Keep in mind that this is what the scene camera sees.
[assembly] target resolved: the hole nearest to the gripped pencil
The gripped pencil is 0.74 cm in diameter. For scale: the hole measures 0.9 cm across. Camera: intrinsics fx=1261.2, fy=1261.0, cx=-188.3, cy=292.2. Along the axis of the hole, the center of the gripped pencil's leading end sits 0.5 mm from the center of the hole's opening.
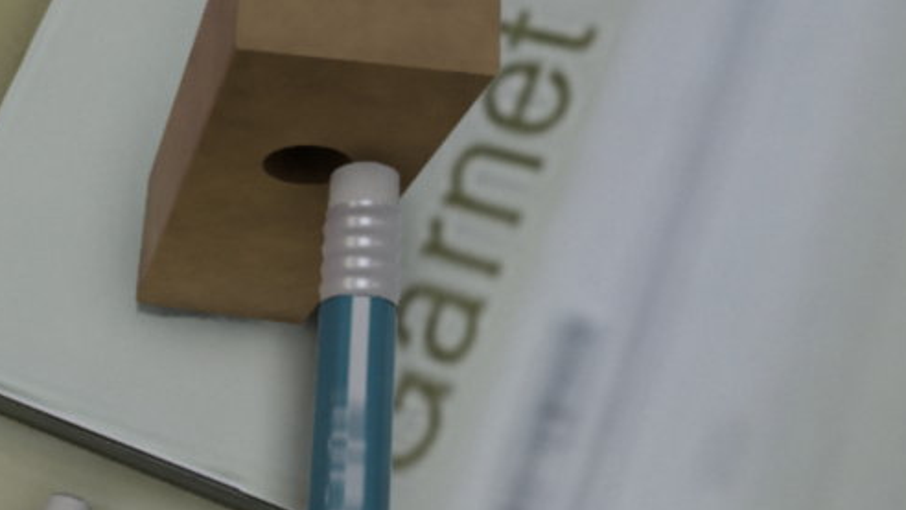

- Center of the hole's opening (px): (307,165)
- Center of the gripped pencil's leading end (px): (365,172)
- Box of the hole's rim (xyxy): [262, 145, 353, 184]
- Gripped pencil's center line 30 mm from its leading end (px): (351,450)
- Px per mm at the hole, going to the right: 10.1
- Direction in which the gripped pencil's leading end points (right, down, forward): [0.19, -0.93, 0.33]
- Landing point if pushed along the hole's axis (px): (365,167)
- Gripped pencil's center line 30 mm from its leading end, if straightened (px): (352,449)
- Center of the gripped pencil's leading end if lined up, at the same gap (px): (307,169)
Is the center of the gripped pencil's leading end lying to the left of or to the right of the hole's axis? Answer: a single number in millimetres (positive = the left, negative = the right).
-5.6
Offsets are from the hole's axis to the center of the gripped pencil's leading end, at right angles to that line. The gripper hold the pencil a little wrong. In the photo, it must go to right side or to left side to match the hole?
Left side
